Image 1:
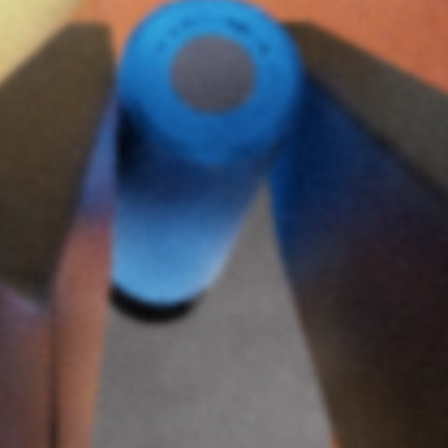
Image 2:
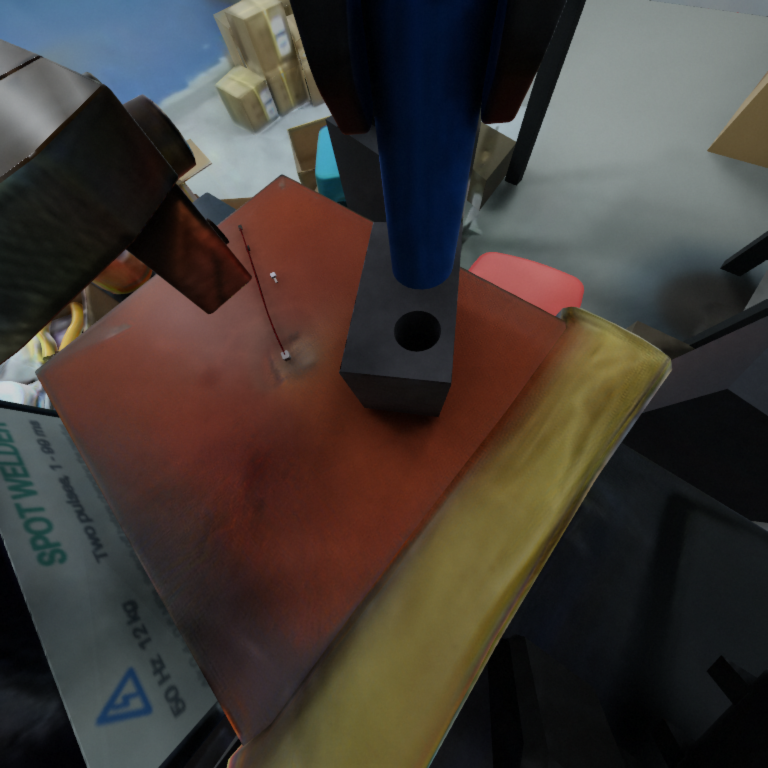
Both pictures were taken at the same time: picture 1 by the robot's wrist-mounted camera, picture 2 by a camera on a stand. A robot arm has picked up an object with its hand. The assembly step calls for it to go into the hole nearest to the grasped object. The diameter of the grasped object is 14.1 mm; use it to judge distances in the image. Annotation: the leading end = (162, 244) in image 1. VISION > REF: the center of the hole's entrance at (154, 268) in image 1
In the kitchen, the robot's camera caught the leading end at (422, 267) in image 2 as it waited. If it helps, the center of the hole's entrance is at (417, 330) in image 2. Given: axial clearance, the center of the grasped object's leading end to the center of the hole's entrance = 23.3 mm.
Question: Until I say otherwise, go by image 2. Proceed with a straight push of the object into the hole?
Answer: Not yet. Shift the object 0.9 mm left and 2.8 mm towards the camera. Then slide it straight in.
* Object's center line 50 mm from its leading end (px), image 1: (213, 72)
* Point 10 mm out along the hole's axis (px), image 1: (159, 249)
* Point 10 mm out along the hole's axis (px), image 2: (417, 311)
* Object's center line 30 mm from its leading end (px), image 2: (426, 89)
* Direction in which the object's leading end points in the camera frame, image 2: [0.12, 0.34, 0.93]
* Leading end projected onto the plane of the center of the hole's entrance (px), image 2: (420, 323)
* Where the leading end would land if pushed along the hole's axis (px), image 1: (149, 289)
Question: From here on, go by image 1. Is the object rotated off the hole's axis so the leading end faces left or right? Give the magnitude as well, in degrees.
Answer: 0°
